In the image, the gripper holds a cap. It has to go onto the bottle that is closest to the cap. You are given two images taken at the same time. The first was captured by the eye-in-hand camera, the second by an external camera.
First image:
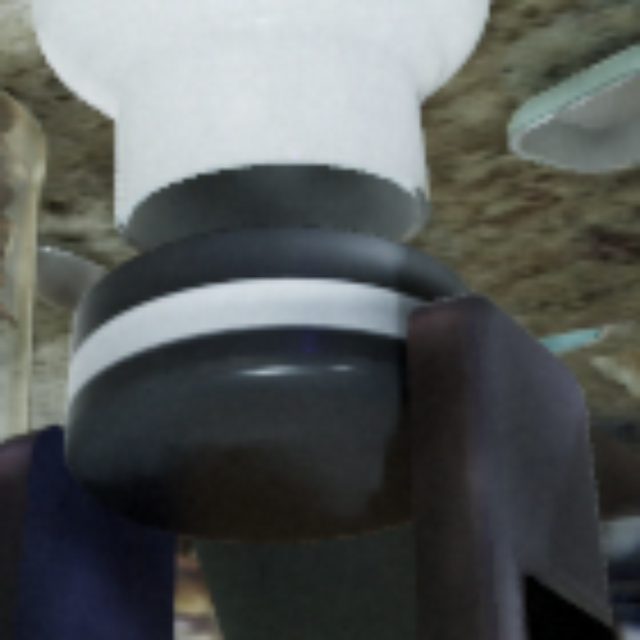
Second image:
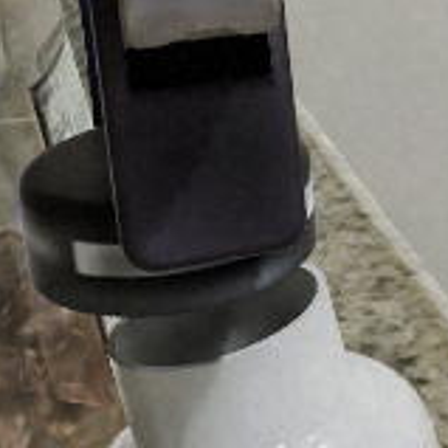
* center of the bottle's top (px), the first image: (273, 221)
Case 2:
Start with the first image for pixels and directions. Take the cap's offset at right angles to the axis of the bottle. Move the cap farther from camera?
No
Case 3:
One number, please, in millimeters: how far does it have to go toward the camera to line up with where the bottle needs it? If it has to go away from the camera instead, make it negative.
+4 mm
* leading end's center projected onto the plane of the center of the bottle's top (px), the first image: (270, 235)
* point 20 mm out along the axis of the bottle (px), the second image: (179, 176)
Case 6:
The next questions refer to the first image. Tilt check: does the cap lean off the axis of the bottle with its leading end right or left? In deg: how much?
1 deg right
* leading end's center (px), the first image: (275, 327)
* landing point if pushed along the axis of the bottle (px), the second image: (192, 312)
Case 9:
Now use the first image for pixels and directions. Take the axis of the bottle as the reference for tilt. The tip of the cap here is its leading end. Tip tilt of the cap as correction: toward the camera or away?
As correction, the tip should be tilted 10° toward the camera.
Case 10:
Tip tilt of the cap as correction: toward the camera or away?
As correction, the tip should be tilted 10° toward the camera.
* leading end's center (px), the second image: (174, 249)
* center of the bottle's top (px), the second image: (217, 310)
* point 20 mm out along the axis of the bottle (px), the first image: (285, 429)
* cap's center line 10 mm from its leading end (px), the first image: (280, 427)
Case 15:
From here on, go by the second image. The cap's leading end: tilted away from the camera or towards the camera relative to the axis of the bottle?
away
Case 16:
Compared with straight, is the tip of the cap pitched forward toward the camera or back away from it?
The tip is pitched back away from the camera.
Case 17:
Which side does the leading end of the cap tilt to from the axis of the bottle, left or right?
left
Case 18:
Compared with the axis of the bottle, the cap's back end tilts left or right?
right
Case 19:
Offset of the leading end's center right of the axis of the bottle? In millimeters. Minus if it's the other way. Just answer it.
-3
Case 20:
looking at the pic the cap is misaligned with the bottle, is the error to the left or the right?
to the left
